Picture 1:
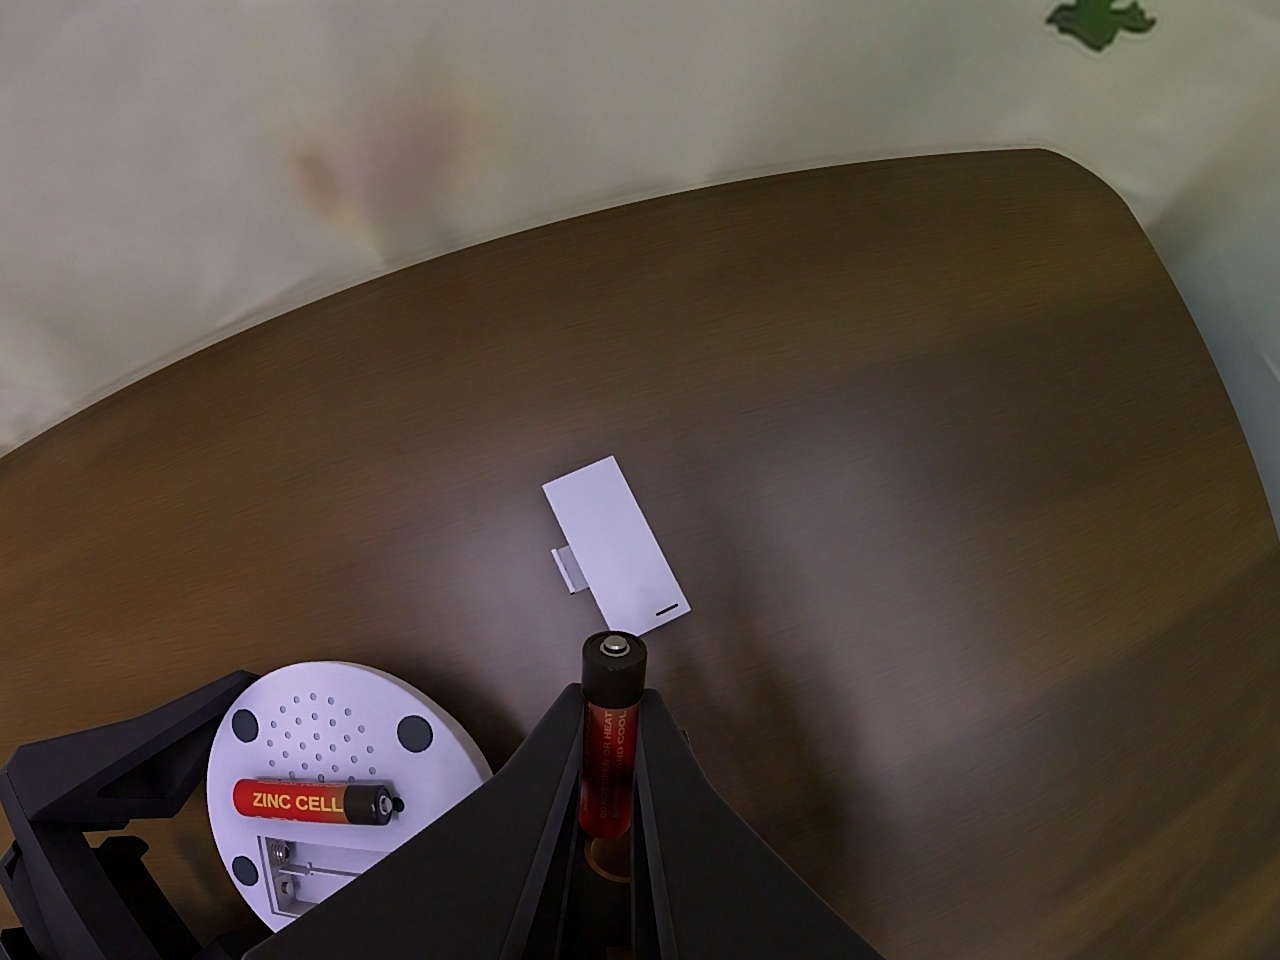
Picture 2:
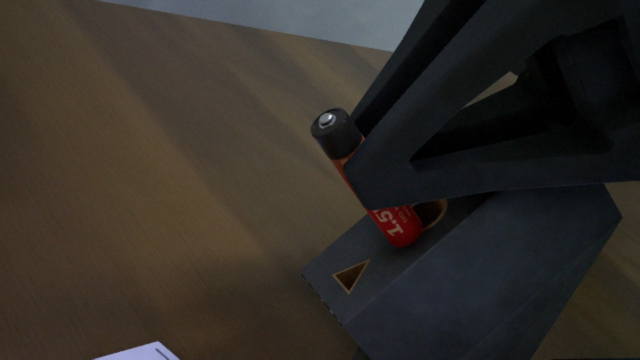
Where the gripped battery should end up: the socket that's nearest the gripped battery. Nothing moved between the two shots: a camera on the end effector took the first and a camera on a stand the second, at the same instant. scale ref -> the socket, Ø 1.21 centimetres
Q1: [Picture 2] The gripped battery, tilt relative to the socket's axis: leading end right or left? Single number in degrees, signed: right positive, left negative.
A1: -1

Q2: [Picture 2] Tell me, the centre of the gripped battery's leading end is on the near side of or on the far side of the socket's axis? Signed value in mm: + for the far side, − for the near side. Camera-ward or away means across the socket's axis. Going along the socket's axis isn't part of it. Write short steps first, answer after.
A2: Picture 2: leading end at (406, 233), socket at (423, 213)
Picture 1: leading end at (605, 820), socket at (622, 852)
Let g be the gap along the axis, d the offset away from picture 2's camera, and s the offset to the right in picture 2
s ≈ -7.0 mm
In picture 2 it looks -1.7 mm out along the axis: 0.84 g + 0.55 d + 0.01 s = -1.7
In picture 1 it looks -5.0 mm across the axis (right is positive): 0.99 d + 0.17 s = -5.0
Solving: g = 0.6 mm, d = -3.8 mm
=> -3.8

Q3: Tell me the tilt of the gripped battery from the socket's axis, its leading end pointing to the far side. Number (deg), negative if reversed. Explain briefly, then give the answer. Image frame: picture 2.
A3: Leading end at (406, 233)
30 mm back along its center line: (353, 157)
If it were straight, that would be at (347, 154)
The difference has a component of 5.5 px to the near side
At about 1.83 px/mm, that's 5.5 / 1.83 = 3.0 mm
Its back end leans asin(3.0 / 30) = 6° that way, so its leading end points to the far side
=> 6

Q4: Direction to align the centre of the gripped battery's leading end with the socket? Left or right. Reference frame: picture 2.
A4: Right
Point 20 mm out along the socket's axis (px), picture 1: (641, 784)
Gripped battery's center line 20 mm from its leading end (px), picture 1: (608, 751)
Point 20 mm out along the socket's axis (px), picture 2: (386, 161)
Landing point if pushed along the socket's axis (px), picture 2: (407, 235)
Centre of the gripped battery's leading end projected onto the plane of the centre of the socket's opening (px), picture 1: (604, 822)

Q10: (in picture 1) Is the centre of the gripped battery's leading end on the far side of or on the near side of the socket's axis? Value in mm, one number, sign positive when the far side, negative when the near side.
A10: 6.4

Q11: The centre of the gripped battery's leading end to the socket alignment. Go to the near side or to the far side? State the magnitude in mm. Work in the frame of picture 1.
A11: Near side, 6.4 mm
